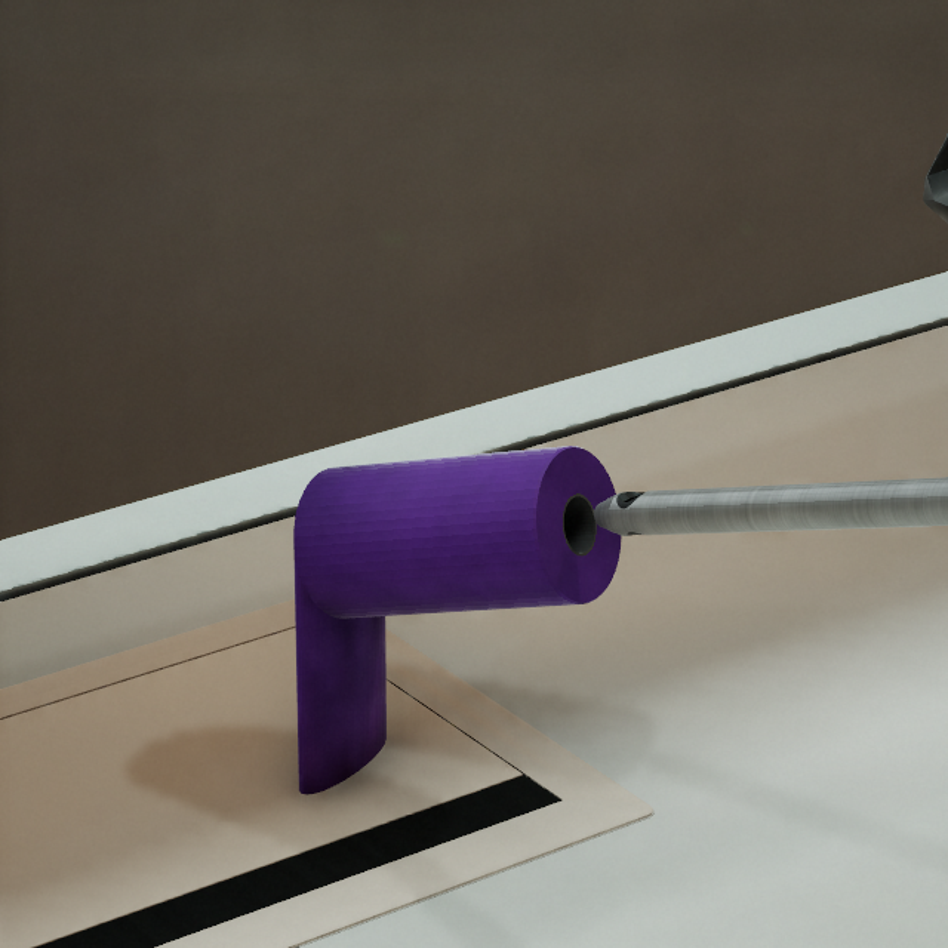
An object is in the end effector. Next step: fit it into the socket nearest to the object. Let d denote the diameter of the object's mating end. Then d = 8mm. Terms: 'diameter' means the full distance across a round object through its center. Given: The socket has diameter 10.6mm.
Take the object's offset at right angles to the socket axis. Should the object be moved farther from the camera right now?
Yes

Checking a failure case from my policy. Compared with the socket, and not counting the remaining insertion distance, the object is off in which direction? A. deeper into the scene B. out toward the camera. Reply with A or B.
B

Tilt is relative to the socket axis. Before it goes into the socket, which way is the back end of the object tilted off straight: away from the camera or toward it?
The back end is tilted 15° toward the camera.

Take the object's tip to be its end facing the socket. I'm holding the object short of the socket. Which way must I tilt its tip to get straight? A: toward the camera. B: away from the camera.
A

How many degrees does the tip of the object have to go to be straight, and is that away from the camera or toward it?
15°, toward the camera

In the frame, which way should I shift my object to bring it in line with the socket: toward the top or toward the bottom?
bottom
